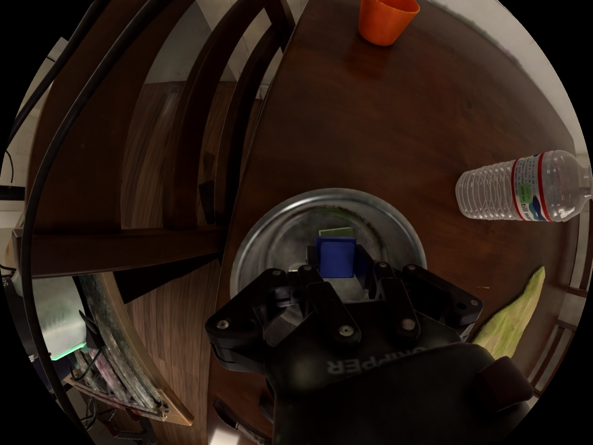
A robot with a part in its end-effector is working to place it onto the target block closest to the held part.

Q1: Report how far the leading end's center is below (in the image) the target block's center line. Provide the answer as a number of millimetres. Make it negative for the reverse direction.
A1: 3.9

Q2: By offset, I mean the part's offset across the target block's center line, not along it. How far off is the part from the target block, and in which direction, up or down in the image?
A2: 3.9 mm down

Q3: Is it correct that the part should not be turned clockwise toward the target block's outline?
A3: Yes

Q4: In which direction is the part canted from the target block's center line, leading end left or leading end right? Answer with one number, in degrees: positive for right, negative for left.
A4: -2
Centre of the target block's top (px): (338, 246)
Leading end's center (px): (331, 254)
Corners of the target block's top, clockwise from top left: (320, 231), (352, 227), (355, 260), (323, 264)
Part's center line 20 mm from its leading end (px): (336, 259)
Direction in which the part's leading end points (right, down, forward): [-0.02, -0.04, 1.00]

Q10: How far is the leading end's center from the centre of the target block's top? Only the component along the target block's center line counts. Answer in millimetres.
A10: Unclear from nearly end-on: about 14 to 35 mm. A look from the side would settle it.
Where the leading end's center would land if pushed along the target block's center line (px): (328, 250)
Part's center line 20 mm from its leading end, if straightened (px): (335, 258)
